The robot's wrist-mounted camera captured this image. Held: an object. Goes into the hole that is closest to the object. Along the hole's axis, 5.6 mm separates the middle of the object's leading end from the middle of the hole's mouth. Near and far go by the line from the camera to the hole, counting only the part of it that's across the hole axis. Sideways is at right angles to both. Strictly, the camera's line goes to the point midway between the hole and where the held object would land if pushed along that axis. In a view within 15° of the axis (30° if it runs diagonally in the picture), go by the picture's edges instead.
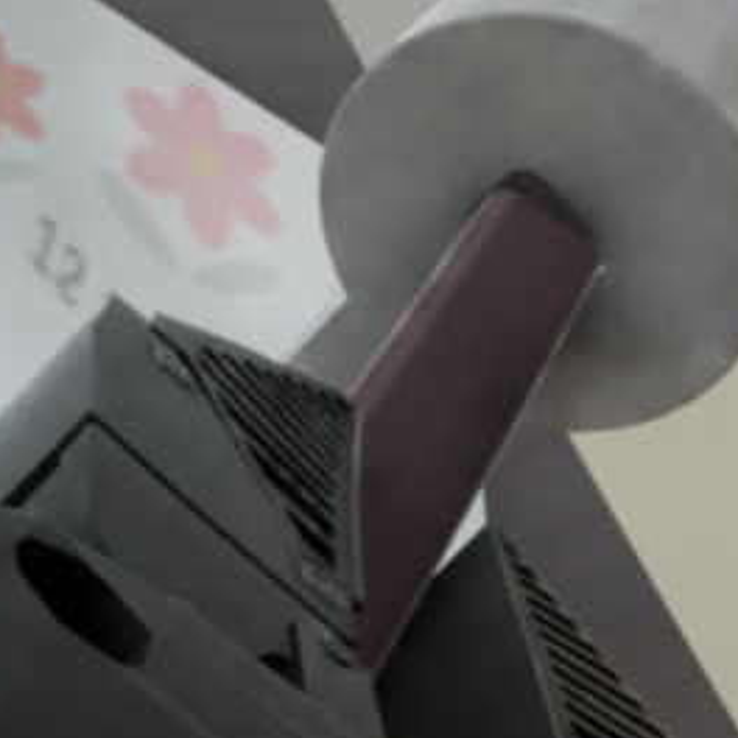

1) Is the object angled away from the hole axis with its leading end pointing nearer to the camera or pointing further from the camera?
Nearer

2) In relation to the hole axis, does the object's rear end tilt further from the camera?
Yes

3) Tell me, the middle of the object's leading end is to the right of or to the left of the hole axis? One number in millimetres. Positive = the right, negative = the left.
0

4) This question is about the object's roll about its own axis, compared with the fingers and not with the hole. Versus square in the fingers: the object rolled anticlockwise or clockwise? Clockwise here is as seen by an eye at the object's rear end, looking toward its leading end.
Anticlockwise

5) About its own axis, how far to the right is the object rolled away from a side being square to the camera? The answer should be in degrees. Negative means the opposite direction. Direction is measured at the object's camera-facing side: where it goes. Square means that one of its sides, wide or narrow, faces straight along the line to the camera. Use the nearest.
+6

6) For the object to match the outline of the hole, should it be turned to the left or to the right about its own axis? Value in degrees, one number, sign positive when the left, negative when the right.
-11

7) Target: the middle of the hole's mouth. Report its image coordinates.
(536, 237)

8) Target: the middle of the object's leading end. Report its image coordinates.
(529, 251)

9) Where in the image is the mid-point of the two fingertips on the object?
(347, 550)

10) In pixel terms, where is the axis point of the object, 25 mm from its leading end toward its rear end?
(473, 343)

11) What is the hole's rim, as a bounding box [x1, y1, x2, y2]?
[463, 169, 610, 303]

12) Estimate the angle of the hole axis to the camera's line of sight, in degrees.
33

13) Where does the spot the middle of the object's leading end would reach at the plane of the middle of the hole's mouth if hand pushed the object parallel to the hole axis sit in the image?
(539, 235)
